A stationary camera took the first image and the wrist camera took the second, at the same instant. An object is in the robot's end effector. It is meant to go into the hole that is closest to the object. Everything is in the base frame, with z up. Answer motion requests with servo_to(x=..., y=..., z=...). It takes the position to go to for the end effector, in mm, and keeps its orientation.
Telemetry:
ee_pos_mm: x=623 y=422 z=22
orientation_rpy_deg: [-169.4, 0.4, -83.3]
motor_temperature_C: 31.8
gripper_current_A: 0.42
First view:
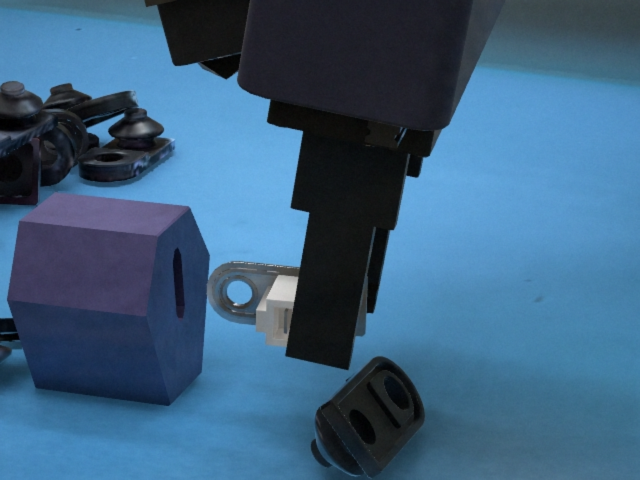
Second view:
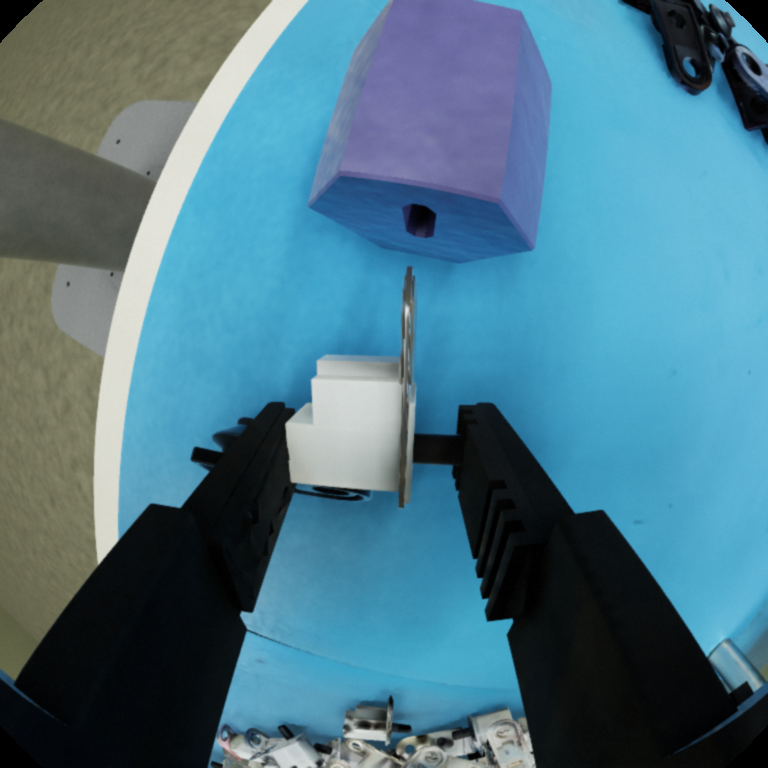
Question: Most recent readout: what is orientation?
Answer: [-169.4, 0.4, -83.3]
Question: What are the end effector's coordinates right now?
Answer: x=623 y=422 z=22
